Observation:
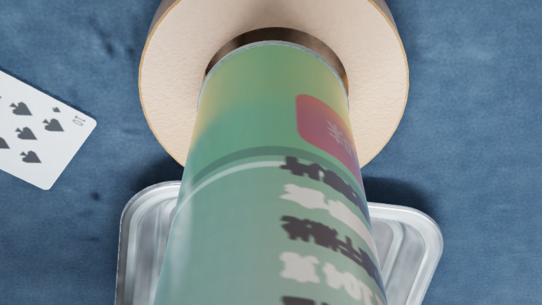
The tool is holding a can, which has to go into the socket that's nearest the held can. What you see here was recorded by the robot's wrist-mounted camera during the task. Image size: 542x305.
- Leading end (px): (273, 111)
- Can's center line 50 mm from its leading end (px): (273, 167)
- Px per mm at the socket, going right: 2.1
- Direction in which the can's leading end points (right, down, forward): [-0.06, -0.45, 0.89]
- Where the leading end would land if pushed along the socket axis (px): (273, 91)
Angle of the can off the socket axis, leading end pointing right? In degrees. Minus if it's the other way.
0.8
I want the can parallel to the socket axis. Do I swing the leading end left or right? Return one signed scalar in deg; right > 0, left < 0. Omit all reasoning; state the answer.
-0.8
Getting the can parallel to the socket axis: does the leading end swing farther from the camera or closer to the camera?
Closer
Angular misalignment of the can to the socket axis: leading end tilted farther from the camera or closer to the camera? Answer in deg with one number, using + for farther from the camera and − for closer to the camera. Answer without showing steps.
7.1
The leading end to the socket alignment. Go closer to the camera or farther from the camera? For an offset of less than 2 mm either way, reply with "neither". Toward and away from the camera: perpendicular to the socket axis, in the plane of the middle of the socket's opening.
neither
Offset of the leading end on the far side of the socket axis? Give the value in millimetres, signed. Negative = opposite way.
-1.2
